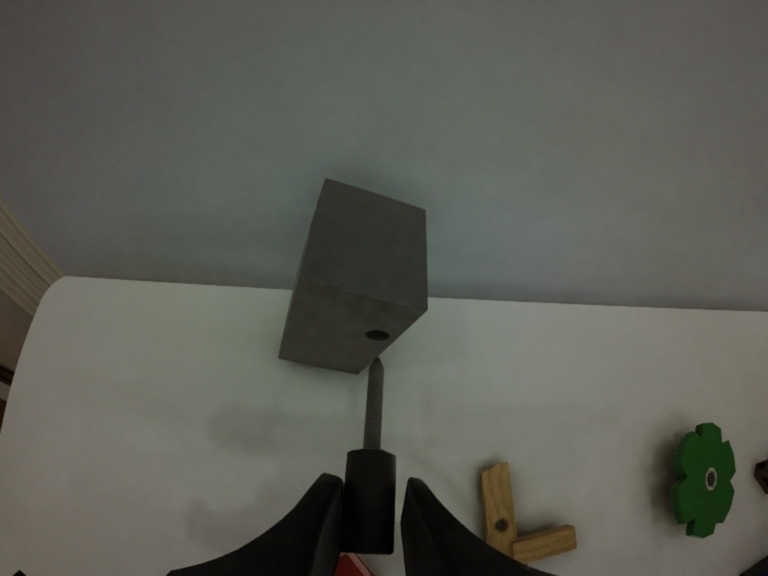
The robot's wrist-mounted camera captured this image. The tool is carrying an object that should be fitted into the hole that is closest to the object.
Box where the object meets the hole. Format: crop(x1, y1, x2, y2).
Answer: crop(280, 270, 450, 440)
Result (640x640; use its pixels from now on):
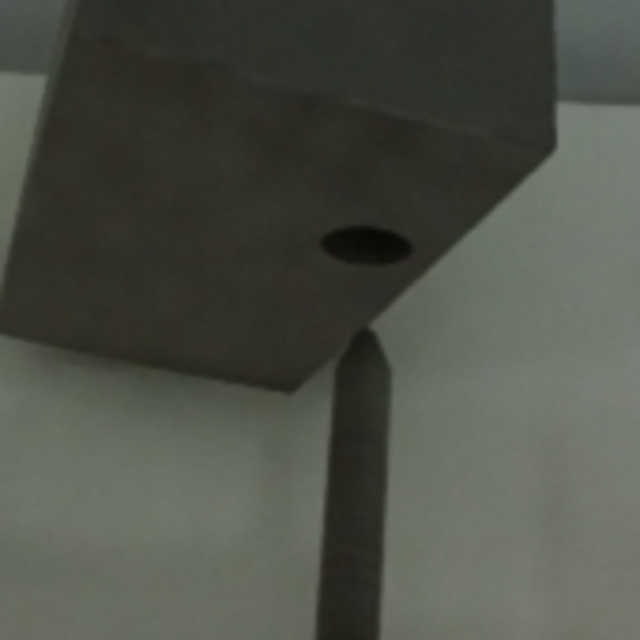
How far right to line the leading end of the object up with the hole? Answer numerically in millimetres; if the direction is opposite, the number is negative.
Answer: -0.6
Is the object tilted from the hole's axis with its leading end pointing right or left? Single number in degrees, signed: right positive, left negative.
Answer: -0.4
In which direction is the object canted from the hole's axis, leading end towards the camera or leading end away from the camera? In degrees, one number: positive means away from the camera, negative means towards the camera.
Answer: 13.5
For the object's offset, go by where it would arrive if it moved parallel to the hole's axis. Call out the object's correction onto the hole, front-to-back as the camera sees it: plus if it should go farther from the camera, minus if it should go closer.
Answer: +4.8 mm
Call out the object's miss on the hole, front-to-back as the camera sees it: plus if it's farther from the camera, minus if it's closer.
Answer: -4.8 mm
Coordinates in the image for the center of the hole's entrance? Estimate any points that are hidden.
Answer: (366, 246)
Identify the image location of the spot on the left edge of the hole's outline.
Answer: (320, 243)
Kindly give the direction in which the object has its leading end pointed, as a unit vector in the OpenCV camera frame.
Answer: [0.04, -0.69, 0.72]
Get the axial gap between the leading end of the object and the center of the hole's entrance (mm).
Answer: 12.2 mm
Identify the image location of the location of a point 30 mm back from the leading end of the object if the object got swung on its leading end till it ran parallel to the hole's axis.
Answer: (345, 614)
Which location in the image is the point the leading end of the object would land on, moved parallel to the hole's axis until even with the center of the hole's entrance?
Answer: (373, 229)
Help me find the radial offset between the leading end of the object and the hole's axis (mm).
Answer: 4.9 mm
